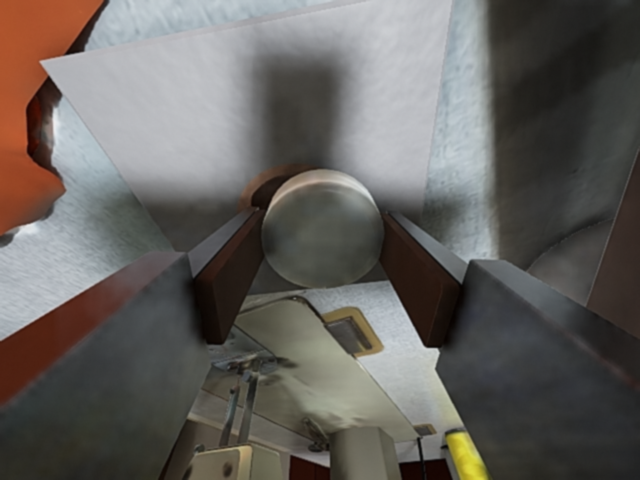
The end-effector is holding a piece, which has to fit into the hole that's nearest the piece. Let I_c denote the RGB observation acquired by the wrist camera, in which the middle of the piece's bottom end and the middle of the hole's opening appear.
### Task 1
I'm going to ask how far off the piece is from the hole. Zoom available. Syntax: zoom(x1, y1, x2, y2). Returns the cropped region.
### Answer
zoom(170, 50, 440, 320)
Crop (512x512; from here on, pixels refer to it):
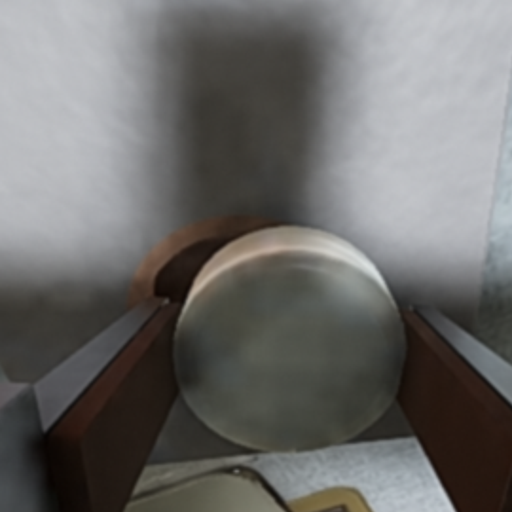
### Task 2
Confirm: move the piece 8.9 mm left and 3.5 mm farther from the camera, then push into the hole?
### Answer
No. Swing the piece's back end 5° farther from the camera, pivoting on its leading end. Then make that move, and slide it straight in.
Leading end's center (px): (288, 326)
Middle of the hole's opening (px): (246, 329)
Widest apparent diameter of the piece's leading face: 203 px
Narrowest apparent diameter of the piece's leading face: 179 px
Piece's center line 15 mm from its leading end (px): (290, 367)
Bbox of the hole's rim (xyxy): [144, 233, 346, 401]
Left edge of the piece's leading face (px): (186, 323)
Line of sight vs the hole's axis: 35°
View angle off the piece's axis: 29°
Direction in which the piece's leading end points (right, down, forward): [-0.02, -0.55, 0.83]
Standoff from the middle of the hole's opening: 3.4 mm
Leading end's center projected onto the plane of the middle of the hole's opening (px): (287, 317)
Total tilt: 5°
